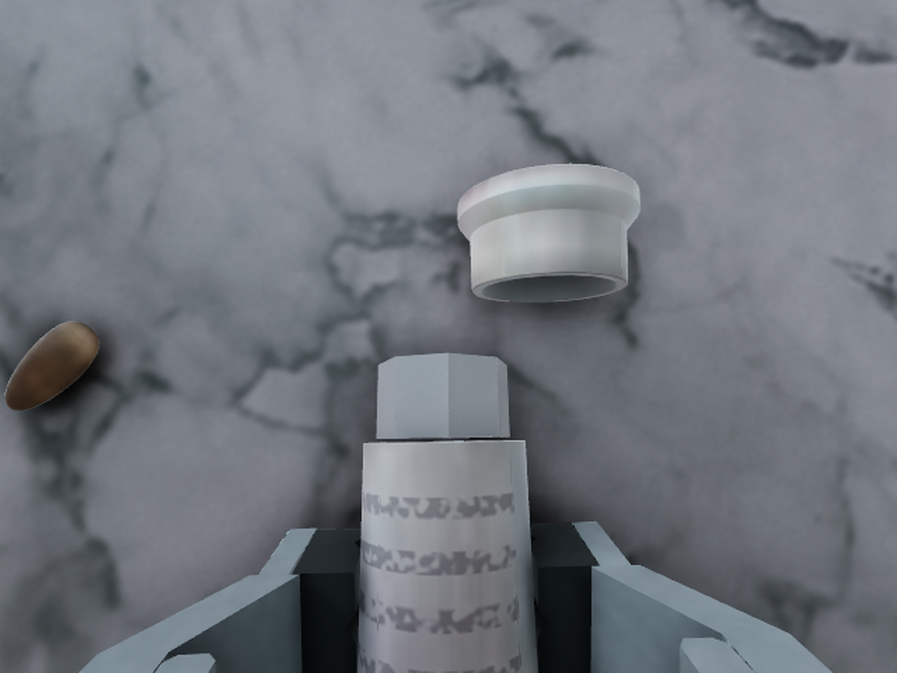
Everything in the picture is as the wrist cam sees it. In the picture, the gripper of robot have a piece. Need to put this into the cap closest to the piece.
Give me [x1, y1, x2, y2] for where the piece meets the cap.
[140, 113, 700, 673]
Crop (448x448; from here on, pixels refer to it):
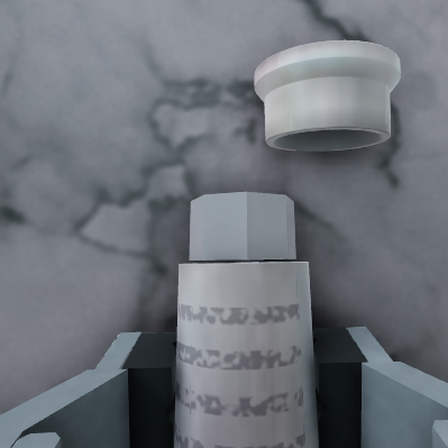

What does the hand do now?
Tilt the piece's rear end 7.8° away from the camera, pivoting on its leading end. Move the piece 19.8 mm right and 3.1 mm away from the camera. Then guide it straight in.

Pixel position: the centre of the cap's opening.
(326,141)

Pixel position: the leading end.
(242,201)

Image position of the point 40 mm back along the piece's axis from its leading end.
(245,391)

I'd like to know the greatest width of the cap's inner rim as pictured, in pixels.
110 px

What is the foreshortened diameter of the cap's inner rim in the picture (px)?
20 px

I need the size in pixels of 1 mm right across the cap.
4.3

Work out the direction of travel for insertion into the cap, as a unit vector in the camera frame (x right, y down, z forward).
[-0.01, -1.00, 0.09]

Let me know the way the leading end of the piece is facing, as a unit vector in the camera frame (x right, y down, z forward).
[-0.02, -0.97, 0.23]

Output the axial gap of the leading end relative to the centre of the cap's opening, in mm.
14.1 mm

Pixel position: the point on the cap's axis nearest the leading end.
(327,200)

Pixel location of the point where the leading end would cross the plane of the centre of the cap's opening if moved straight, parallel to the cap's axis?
(242,141)

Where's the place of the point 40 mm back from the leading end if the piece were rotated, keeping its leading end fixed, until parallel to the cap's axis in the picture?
(243,380)
